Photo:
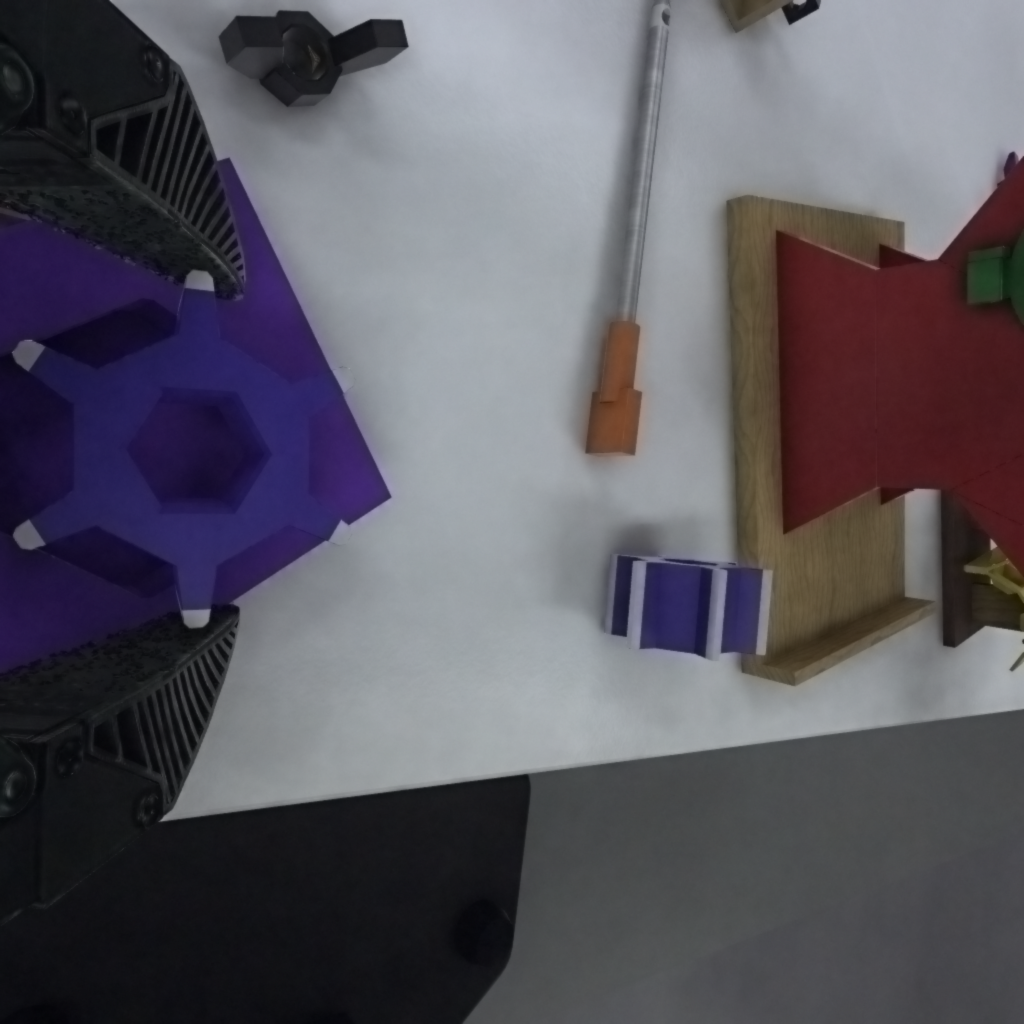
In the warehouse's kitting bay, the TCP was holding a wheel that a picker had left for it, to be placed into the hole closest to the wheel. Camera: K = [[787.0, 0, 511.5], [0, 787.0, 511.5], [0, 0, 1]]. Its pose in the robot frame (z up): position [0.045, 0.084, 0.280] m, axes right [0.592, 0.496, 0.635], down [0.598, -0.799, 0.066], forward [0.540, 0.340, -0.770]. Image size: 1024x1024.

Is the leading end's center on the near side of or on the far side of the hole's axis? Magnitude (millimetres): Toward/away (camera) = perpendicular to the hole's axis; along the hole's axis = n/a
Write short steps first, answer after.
Leading end at [188, 451], hole at [147, 450]
Gap along the axis ≈ 14.3 mm
Pushed straight in, it lands at [170, 451]
Its miss has a component of 23.1 px to the far side
Scale that way ≈ 4.16 px/mm
Offset = 23.1 / 4.16 = 5.6 mm
So: far side, 5.6 mm
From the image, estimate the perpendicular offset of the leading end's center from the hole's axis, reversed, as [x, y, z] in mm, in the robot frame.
[-4.4, -3.4, 0.0]
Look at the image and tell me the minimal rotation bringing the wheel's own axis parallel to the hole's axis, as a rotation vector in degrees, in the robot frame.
[-9, 11, 0]
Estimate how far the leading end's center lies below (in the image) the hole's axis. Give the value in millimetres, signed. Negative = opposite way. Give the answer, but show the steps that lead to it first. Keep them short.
Leading end at [188, 451], hole at [147, 450]
Gap along the axis ≈ 14.3 mm
Pushed straight in, it lands at [170, 451]
Its miss has a component of 0.4 px toward the bottom of the picture
Scale that way ≈ 3.95 px/mm
Offset = 0.4 / 3.95 = 0.1 mm
So: +0.1
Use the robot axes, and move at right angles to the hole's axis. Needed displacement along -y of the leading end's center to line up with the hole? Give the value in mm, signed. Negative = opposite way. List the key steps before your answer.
Move toward the bottom of the picture ≈ -0.1 mm, along [0.62, -0.78, 0.00]
Move to the far side ≈ -5.6 mm, along [0.78, 0.62, 0.00]
y: -0.1 × -0.78 + -5.6 × 0.62 = -3.4 mm
So: +3.4
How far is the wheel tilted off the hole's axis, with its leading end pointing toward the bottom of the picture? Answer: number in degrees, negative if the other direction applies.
0
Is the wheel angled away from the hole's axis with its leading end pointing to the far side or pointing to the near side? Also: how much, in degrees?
far side, 14°
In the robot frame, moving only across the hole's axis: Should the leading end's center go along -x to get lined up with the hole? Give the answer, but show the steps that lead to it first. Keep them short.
Move toward the bottom of the picture ≈ -0.1 mm, along [0.62, -0.78, 0.00]
Move to the far side ≈ -5.6 mm, along [0.78, 0.62, 0.00]
x: -0.1 × 0.62 + -5.6 × 0.78 = -4.4 mm
So: yes
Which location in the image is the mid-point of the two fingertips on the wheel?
[242, 453]
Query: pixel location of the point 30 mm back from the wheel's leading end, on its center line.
[195, 451]
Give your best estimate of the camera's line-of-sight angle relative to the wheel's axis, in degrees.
3°
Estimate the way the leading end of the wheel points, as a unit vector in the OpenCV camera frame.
[-0.42, -0.07, 0.90]
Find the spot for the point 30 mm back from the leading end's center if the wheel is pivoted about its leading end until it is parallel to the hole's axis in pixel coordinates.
[232, 452]
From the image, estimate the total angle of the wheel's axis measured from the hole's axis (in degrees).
14°
